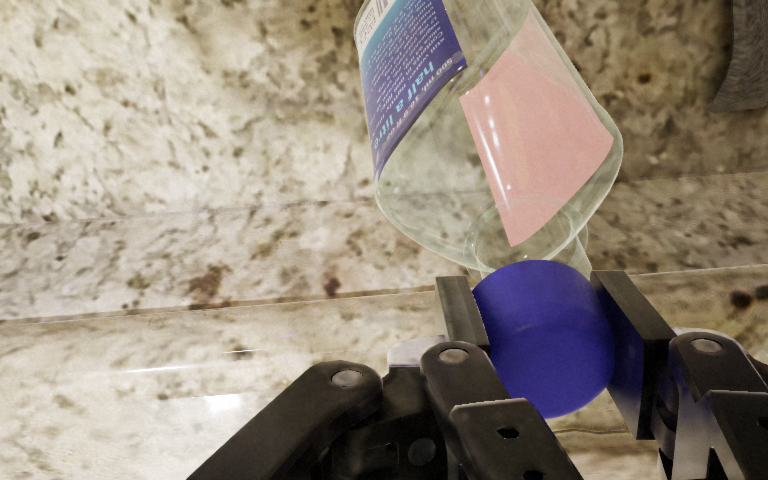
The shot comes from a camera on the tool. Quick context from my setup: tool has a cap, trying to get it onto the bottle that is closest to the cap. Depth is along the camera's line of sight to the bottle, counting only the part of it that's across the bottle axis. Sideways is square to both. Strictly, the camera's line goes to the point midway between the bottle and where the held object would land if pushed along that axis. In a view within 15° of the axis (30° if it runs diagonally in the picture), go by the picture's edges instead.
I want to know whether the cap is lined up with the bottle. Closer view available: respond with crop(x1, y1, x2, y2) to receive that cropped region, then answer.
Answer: crop(430, 150, 700, 420)
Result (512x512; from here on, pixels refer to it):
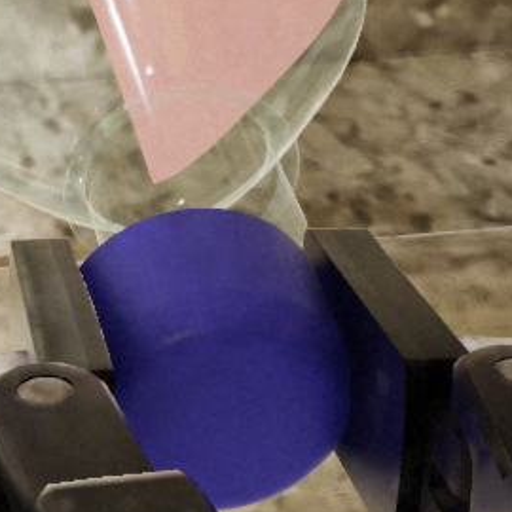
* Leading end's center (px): (188, 314)
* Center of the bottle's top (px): (208, 255)
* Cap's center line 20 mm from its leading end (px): (223, 426)
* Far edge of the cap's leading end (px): (221, 406)
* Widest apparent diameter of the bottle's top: 206 px
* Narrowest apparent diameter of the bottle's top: 143 px
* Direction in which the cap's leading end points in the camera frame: [-0.02, -0.52, 0.85]
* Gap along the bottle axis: 8.7 mm
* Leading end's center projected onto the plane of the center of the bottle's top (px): (172, 266)

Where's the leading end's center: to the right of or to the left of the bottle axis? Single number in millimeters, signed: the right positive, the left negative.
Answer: -4.6

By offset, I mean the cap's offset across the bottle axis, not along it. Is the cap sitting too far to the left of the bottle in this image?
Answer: Yes

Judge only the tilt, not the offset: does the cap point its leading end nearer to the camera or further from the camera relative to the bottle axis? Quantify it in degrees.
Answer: Further, 8.4°

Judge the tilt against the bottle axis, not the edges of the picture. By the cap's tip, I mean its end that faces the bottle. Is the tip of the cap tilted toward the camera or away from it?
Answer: away
